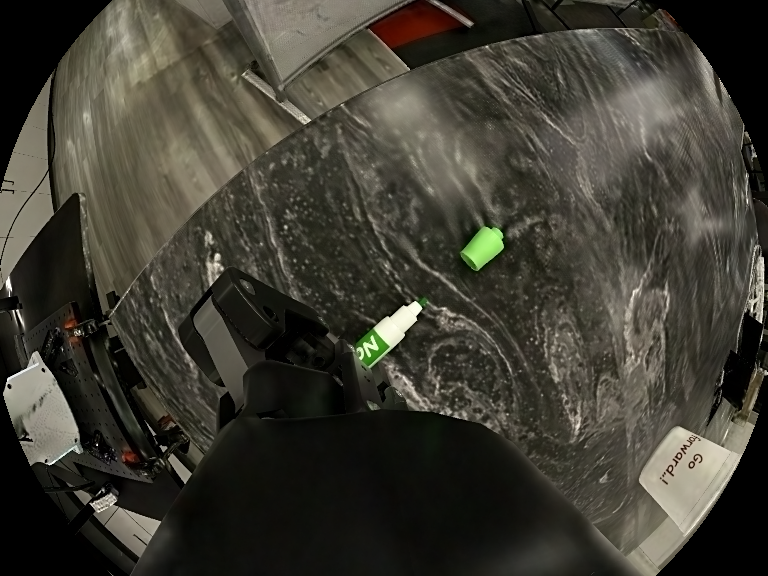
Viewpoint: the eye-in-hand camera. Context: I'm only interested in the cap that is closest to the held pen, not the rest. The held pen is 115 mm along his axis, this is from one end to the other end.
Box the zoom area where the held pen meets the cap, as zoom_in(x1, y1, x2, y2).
zoom_in(390, 230, 510, 350)
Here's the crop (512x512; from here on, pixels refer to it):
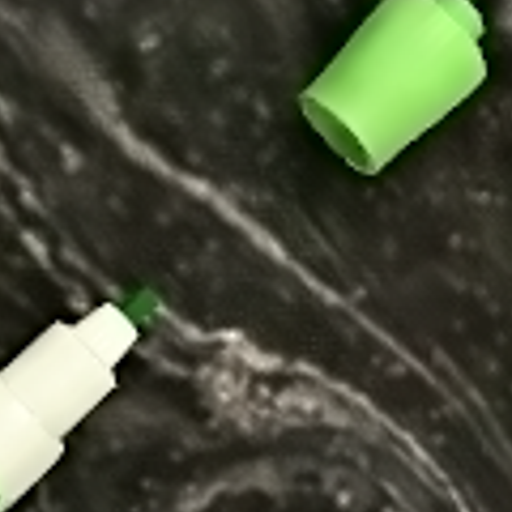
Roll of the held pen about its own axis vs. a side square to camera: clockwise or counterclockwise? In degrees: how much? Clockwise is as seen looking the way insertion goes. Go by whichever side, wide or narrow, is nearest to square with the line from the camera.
Unclear from this view: probably between 37° clockwise and 2° counterclockwise. I'd look again from closer, or from another side.
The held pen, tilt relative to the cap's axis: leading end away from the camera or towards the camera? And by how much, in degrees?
away, 5°
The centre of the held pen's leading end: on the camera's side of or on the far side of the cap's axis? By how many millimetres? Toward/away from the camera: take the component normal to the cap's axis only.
Hard to tell from this view: somewhere between 4.0 mm to the camera's side and 6.0 mm to the far side. A closer look or another angle would help.
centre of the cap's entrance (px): (336, 135)
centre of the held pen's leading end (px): (150, 295)
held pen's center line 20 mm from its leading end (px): (45, 393)
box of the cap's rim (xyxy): [305, 102, 367, 168]
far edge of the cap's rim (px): (328, 143)
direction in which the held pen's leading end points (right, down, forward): [0.73, -0.68, 0.04]
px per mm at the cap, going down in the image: 6.9
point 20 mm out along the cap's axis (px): (238, 230)
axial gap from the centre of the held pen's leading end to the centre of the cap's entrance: 35.5 mm
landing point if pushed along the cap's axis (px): (330, 123)
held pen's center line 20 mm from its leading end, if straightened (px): (45, 392)
